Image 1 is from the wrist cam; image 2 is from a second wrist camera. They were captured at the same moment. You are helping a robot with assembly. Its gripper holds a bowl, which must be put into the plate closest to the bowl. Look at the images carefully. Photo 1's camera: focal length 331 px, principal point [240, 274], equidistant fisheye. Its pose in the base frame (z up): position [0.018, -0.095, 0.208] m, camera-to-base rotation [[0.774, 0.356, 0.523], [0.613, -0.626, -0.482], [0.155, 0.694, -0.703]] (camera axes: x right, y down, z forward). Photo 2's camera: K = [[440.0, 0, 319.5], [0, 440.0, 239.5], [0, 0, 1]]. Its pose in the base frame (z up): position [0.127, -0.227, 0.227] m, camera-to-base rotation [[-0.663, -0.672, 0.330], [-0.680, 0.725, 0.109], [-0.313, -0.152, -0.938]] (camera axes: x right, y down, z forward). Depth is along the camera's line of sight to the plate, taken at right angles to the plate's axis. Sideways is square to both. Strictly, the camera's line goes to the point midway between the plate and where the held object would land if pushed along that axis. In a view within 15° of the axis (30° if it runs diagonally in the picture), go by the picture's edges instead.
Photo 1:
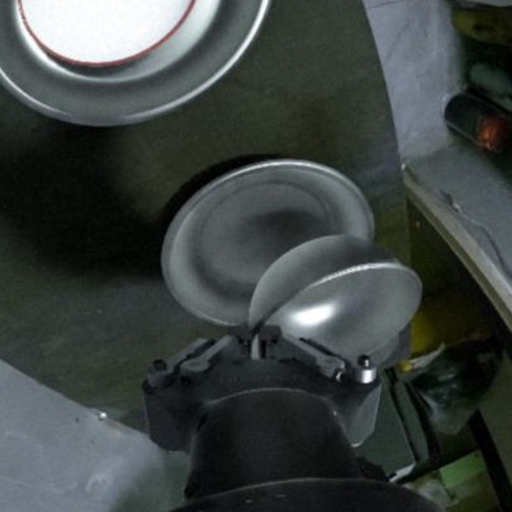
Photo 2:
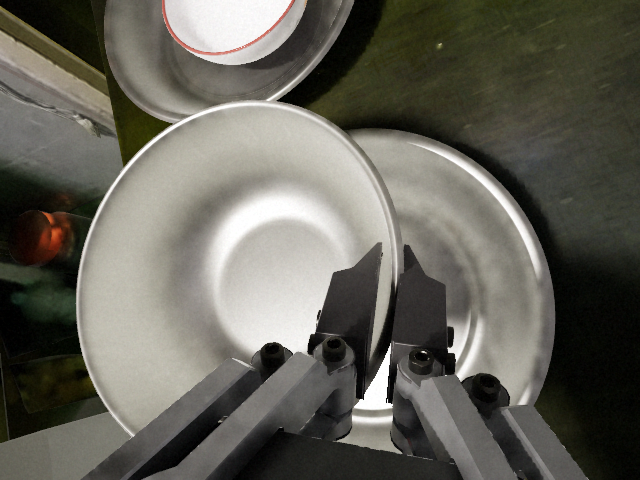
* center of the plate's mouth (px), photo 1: [274, 262]
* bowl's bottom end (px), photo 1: [315, 275]
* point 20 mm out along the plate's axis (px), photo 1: [280, 281]
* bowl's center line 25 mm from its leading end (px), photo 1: [326, 301]
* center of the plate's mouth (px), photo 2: [350, 302]
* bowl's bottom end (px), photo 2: [280, 286]
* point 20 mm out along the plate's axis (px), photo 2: [337, 301]
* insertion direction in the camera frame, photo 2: [0.31, 0.15, 0.94]
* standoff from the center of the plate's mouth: 14.8 mm
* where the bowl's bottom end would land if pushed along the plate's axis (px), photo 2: [292, 287]
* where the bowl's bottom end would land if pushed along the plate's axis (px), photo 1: [309, 262]

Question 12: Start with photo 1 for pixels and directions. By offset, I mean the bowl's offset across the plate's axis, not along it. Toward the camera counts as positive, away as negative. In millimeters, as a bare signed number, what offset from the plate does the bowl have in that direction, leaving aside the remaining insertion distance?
-13.8

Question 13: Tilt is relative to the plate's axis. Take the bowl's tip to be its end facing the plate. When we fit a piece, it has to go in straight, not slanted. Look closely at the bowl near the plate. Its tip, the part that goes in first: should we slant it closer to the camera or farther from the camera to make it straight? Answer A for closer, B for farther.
B

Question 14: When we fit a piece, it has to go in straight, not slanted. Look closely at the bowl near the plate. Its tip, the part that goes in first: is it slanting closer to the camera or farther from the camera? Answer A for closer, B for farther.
A
